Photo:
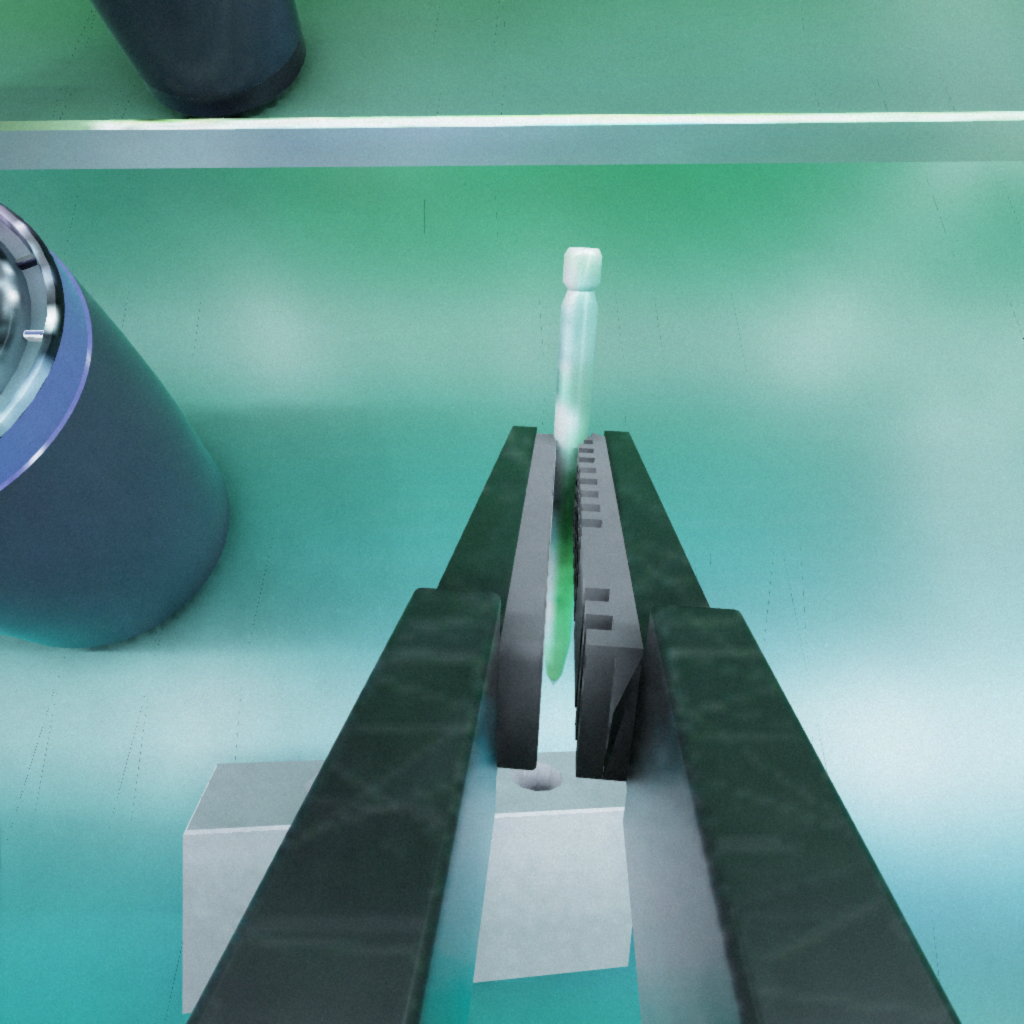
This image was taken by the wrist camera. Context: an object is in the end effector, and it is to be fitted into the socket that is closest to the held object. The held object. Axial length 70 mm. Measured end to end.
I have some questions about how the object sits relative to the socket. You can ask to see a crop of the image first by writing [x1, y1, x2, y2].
[390, 470, 810, 890]
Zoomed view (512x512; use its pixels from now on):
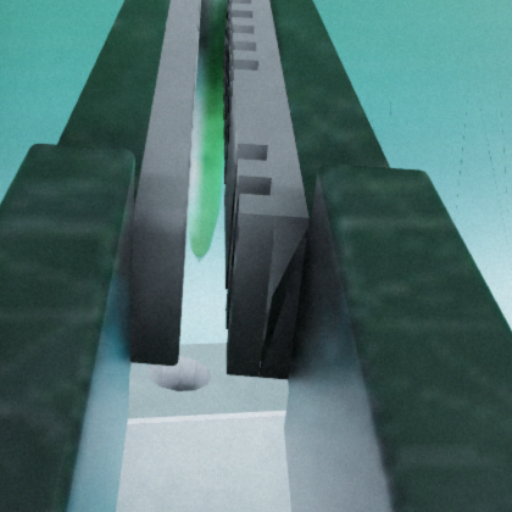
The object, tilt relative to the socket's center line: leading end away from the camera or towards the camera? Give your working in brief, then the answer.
If it were straight, the object would be seen about 68° from end-on
It's seen about 50° from end-on
Its rear end leans 68 - 50 = 18° towards the camera, so its leading end points away from the camera
=> away
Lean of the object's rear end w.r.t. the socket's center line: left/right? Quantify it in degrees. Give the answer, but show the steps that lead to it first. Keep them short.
Leading end at (198, 263)
30 mm back along its center line: (211, 74)
If it were straight, that would be at (215, 53)
The difference has a component of 2.7 px left
At about 7.68 px/mm, that's 2.7 / 7.68 = 0.4 mm
Its rear end leans asin(0.4 / 30) = 1° that way, so its leading end points right
=> left, 1 degree
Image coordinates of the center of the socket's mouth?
(178, 372)
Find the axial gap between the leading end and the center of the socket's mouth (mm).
16.9 mm
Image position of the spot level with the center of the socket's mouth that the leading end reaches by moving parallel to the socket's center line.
(189, 375)
